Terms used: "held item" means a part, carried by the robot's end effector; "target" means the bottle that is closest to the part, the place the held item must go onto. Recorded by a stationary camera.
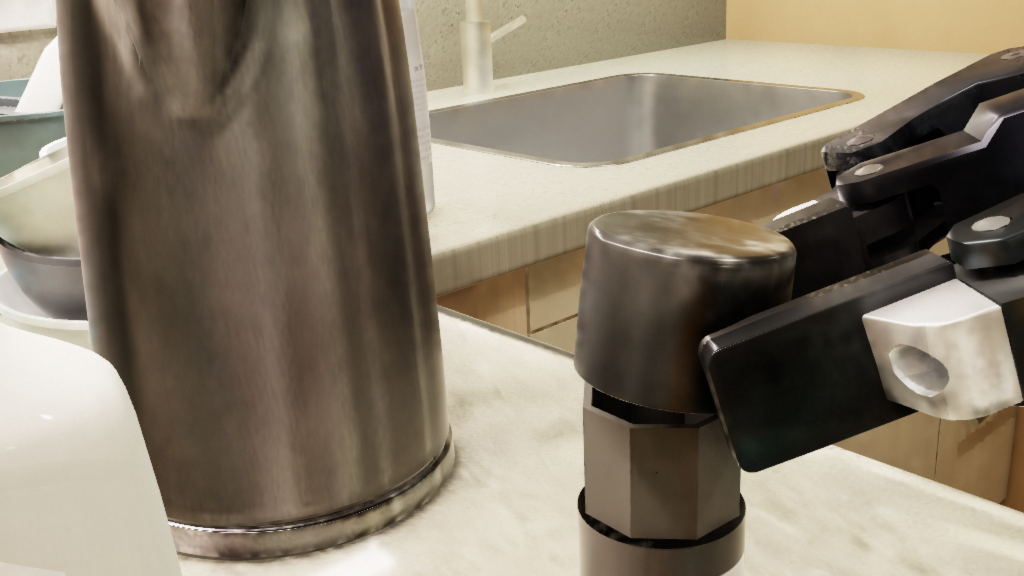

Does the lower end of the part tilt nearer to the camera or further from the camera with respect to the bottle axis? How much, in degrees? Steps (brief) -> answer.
Lower end at (674, 375)
20 mm back along its center line: (690, 258)
If it were straight, that would be at (675, 259)
The difference has a component of 2.2 px further from the camera
At about 1.92 px/mm, that's 2.2 / 1.92 = 1.1 mm
Its tail end leans asin(1.1 / 20) = 3° that way, so its lower end points nearer to the camera
Answer: Nearer, 3°

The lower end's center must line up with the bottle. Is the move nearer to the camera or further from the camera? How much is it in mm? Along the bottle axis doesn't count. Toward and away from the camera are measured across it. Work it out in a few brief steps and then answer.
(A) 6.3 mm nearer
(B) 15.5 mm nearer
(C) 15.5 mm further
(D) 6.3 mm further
Lower end at (674, 375), bottle at (660, 393)
Gap along the axis ≈ 6.3 mm
Pushed straight on, it lands at (674, 409)
Its miss has a component of 16.1 px nearer to the camera
Scale that way ≈ 2.54 px/mm
Offset = 16.1 / 2.54 = 6.3 mm
Answer: D

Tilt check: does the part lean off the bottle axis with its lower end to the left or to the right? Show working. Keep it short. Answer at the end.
Lower end at (674, 375)
20 mm back along its center line: (690, 258)
If it were straight, that would be at (675, 259)
The difference has a component of 14.6 px to the right
At about 6.37 px/mm, that's 14.6 / 6.37 = 2.3 mm
Its tail end leans asin(2.3 / 20) = 7° that way, so its lower end points to the left
Answer: Left
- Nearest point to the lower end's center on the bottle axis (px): (661, 359)
